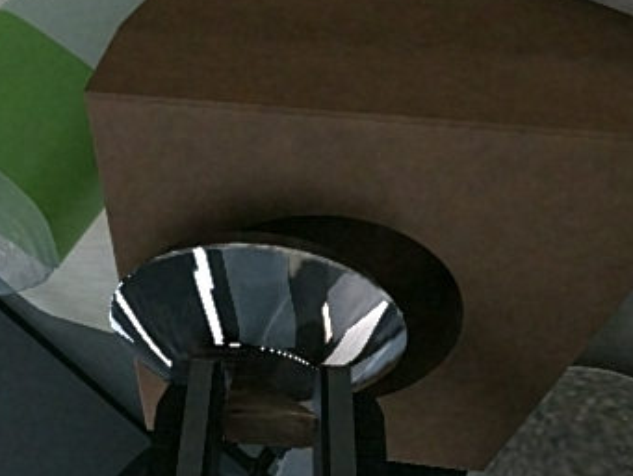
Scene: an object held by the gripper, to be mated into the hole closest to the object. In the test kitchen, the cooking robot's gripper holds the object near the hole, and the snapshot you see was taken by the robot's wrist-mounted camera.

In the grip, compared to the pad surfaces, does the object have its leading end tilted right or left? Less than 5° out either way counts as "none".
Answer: none
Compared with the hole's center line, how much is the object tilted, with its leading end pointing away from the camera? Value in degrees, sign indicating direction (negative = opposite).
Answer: -9
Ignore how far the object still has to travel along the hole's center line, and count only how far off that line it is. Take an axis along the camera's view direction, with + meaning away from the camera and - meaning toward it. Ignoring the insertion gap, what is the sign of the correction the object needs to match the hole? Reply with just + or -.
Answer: +
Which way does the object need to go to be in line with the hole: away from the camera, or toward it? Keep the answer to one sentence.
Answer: It needs to go away from the camera.
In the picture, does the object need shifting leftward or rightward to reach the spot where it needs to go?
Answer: It needs shifting rightward.
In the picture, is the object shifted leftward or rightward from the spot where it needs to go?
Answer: It's shifted leftward.
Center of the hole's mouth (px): [313, 327]
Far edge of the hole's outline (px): [301, 403]
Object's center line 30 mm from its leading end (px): [245, 416]
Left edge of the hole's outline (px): [177, 315]
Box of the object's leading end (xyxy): [130, 231, 390, 376]
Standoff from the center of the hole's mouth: 6.1 mm
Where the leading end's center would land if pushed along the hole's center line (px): [259, 301]
